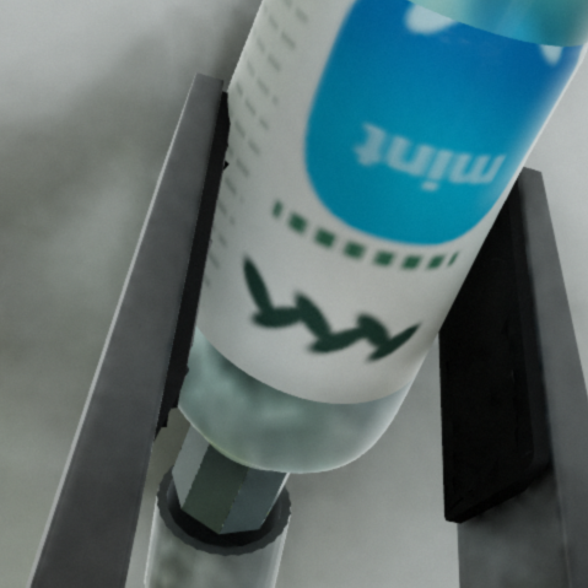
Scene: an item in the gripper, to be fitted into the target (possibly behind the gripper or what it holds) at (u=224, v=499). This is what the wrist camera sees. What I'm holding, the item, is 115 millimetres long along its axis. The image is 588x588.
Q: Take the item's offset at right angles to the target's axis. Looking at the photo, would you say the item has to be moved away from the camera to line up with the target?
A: Yes
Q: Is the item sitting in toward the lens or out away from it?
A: in
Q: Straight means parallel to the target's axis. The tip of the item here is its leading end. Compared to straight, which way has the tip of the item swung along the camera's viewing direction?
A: Away from the camera
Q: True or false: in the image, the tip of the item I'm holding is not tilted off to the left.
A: False
